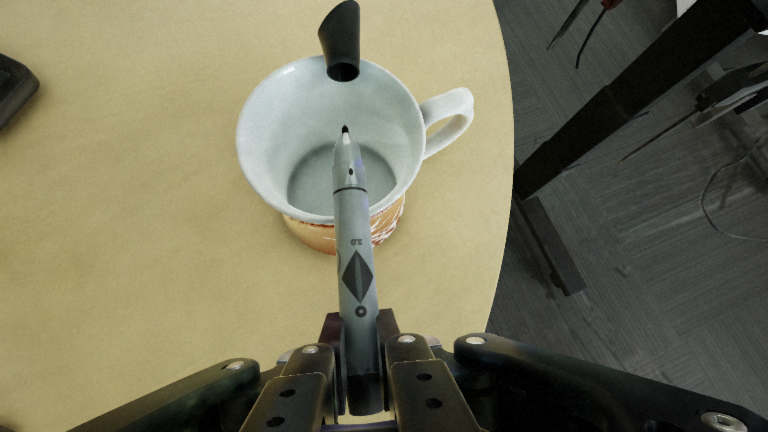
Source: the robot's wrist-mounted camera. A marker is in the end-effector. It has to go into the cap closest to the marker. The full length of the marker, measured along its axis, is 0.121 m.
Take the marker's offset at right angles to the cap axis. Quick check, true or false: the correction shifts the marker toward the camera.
True
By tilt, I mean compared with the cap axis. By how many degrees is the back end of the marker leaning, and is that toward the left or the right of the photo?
3°, toward the right.
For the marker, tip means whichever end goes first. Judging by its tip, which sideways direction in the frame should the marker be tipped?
Right
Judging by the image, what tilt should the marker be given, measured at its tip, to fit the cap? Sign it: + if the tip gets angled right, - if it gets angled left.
3°
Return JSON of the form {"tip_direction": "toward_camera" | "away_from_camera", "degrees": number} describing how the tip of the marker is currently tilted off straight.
{"tip_direction": "away_from_camera", "degrees": 5}
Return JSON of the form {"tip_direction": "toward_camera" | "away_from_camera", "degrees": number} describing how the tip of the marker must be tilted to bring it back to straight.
{"tip_direction": "toward_camera", "degrees": 5}
